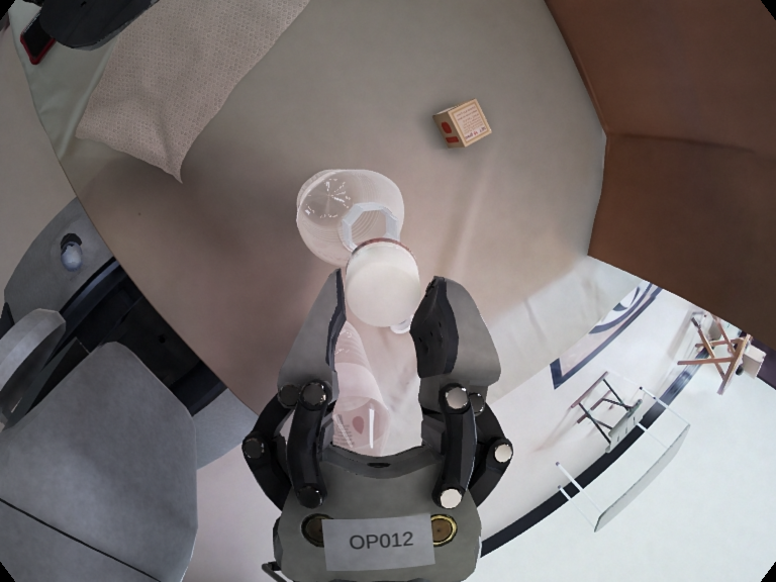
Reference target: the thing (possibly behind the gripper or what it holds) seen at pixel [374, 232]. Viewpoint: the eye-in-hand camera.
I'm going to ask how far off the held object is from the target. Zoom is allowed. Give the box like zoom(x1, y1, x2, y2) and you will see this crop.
zoom(270, 160, 460, 350)
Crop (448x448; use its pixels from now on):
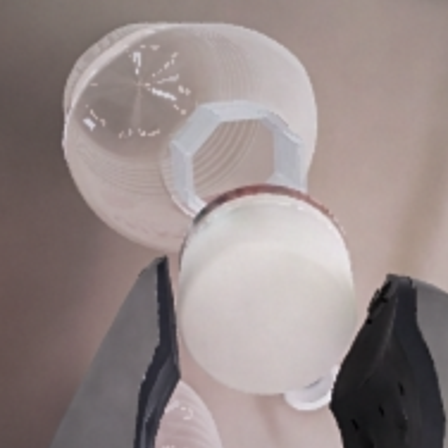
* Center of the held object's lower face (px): (264, 264)
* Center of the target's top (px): (246, 172)
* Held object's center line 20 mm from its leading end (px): (265, 319)
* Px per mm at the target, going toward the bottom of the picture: 5.0
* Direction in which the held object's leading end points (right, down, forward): [-0.03, -0.51, 0.86]
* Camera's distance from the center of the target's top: 15.0 cm
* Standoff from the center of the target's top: 10.3 mm
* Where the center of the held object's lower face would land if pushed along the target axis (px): (250, 248)

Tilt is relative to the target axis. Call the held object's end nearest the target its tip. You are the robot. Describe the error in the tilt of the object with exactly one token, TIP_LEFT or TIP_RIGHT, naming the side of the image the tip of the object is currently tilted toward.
TIP_RIGHT

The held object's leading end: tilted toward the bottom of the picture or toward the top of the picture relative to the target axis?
Up

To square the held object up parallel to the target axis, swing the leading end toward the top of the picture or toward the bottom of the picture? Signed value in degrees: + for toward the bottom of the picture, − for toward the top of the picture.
8

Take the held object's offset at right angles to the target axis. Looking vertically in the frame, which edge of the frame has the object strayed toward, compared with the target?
The bottom edge

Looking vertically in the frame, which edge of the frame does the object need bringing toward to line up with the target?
The top edge
